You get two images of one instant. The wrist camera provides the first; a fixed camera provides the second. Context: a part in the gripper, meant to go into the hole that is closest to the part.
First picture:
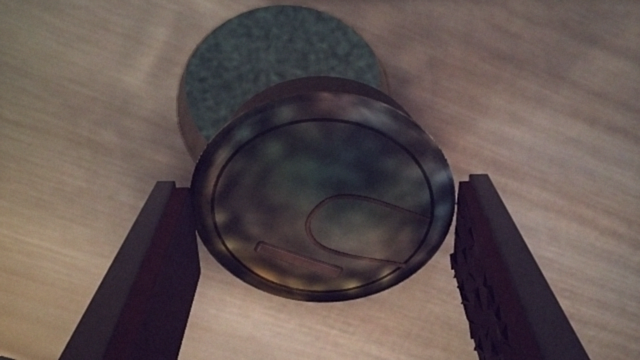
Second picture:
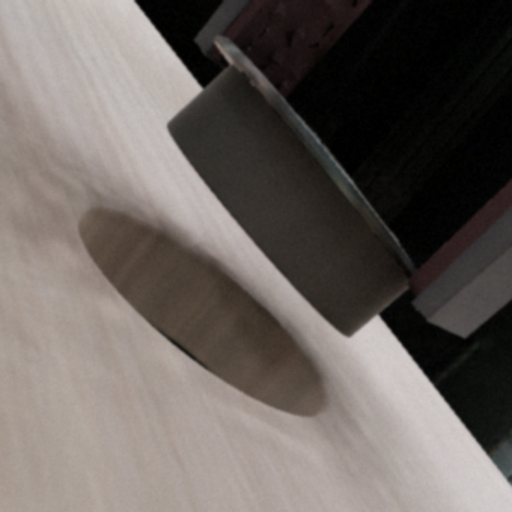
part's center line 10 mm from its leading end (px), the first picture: [321, 199]
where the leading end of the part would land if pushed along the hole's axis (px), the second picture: [217, 290]
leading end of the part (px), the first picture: [321, 168]
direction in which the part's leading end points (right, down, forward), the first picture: [0.01, -0.59, 0.81]
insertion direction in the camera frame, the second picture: [-0.66, 0.70, 0.27]
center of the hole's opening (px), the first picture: [284, 112]

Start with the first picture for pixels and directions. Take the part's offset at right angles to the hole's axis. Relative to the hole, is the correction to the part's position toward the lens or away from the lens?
Toward the lens

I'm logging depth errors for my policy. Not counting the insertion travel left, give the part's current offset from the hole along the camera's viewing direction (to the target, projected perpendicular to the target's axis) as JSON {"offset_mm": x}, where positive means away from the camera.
{"offset_mm": 8.6}
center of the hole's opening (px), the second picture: [213, 310]

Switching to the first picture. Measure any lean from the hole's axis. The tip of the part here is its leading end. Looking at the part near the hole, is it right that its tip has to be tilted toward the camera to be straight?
No

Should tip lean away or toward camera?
away
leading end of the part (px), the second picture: [262, 235]
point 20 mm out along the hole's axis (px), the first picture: [287, 151]
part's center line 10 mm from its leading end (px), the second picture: [310, 192]
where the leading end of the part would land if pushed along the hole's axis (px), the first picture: [317, 145]
